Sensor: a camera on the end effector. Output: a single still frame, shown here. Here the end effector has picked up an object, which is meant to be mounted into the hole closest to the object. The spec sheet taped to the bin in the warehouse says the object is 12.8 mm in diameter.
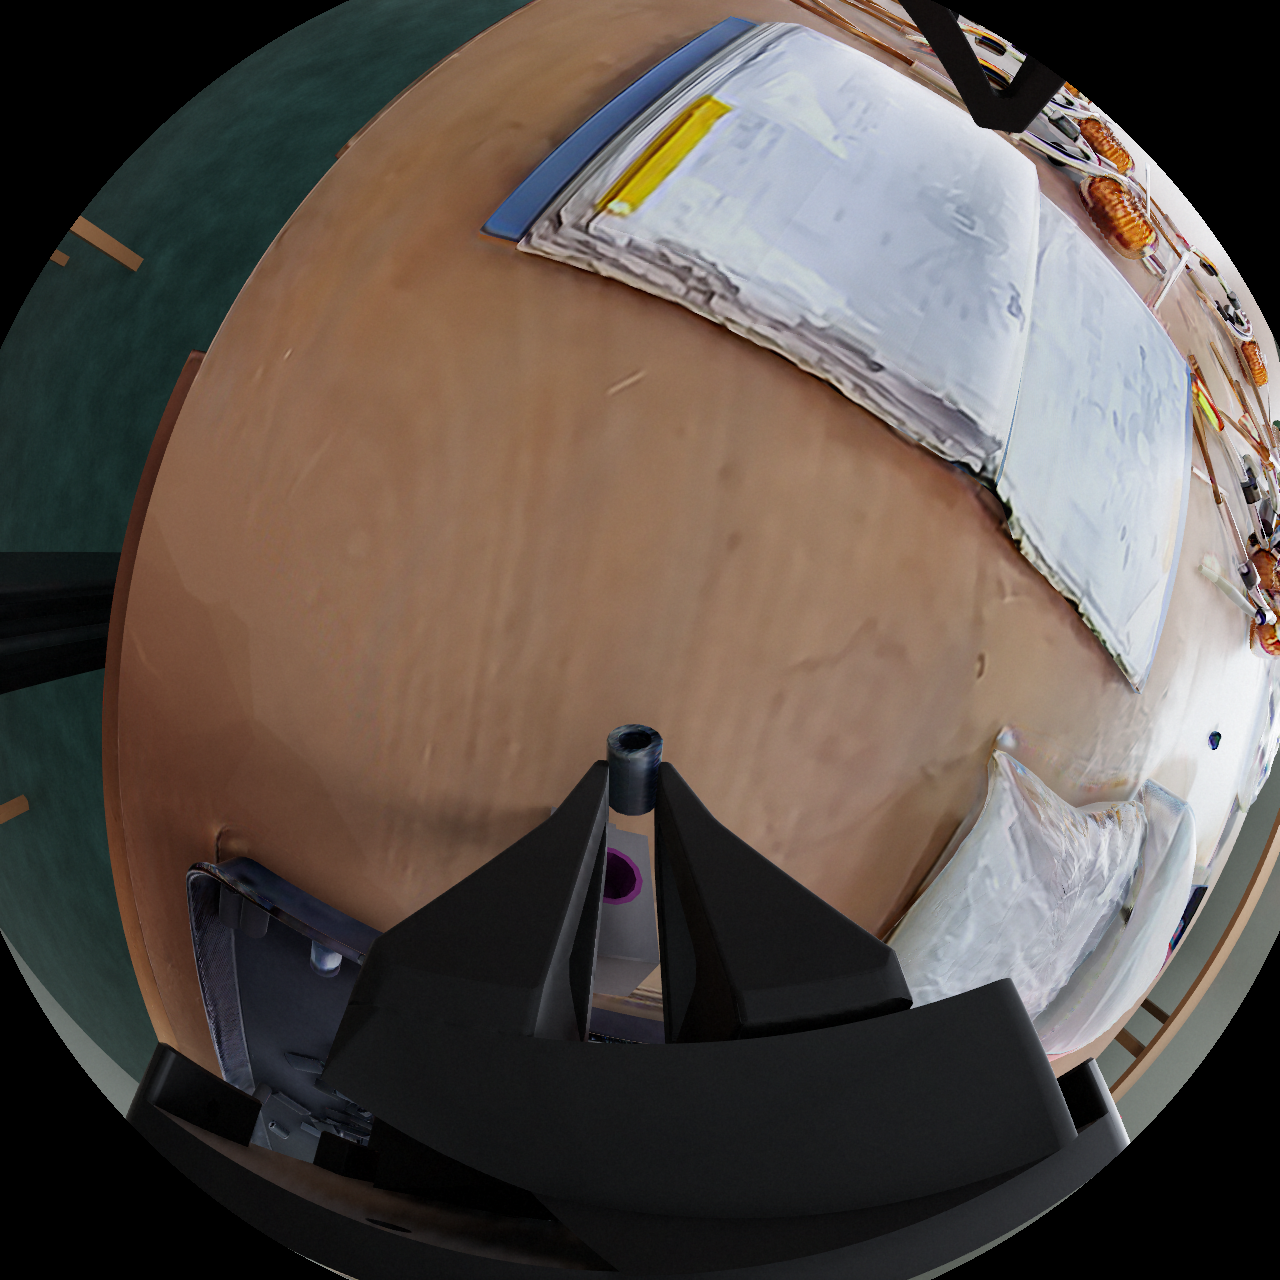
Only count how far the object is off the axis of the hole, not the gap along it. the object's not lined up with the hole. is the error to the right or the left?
to the left

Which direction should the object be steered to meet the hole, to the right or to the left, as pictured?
It should be steered to the right.

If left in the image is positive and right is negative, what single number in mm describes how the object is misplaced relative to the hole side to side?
+3.8 mm

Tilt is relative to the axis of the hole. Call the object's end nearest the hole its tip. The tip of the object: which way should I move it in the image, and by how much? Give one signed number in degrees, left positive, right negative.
18°

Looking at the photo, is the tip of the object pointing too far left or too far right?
It's pointing too far right.

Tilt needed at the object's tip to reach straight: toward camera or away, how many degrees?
Toward, 7°

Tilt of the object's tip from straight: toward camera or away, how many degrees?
Away, 7°

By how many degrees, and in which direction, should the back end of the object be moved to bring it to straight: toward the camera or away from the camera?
7°, away from the camera

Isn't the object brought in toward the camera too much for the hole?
No

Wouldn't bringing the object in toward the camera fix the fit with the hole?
Yes
